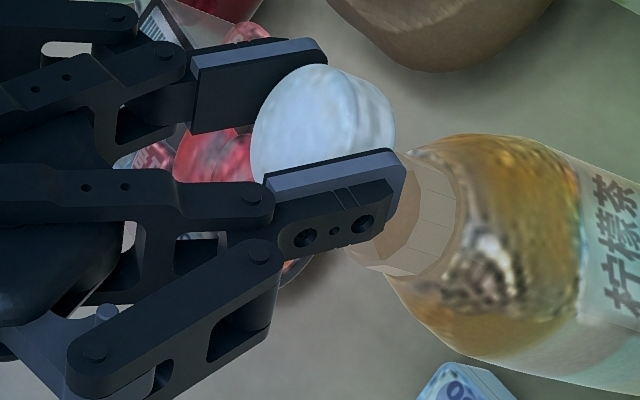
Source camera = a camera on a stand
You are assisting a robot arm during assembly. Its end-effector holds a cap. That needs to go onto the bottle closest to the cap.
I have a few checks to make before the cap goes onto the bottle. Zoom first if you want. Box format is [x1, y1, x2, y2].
[220, 10, 510, 300]
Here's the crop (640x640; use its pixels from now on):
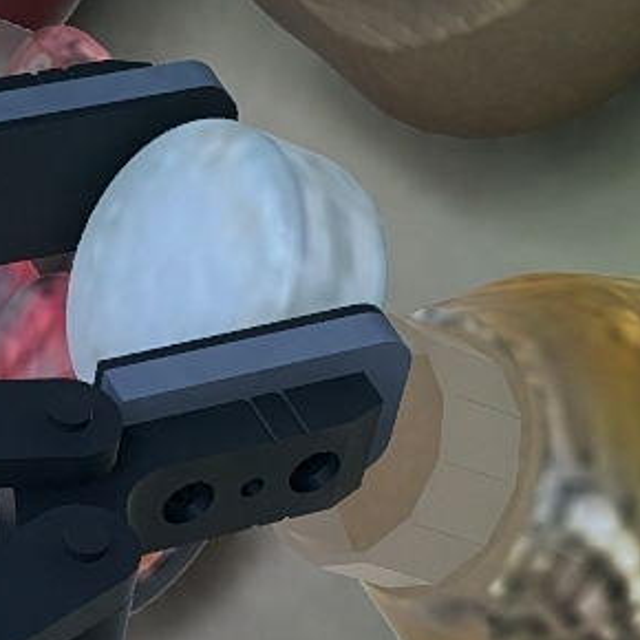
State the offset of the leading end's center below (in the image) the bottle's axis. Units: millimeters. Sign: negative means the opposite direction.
-12.0
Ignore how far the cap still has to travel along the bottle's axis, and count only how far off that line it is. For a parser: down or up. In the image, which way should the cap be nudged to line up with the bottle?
down
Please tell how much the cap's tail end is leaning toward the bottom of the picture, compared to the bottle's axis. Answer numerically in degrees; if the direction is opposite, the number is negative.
-1
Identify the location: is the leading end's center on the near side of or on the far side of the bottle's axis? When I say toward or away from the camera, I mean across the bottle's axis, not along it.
near side
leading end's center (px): (271, 309)
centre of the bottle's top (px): (351, 439)
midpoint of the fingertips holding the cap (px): (254, 267)
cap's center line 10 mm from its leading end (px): (213, 288)
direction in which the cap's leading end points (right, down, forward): [0.70, 0.23, 0.67]
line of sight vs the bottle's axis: 45 degrees
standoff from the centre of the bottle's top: 24.3 mm
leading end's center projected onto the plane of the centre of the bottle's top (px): (404, 356)
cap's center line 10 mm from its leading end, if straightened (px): (213, 289)
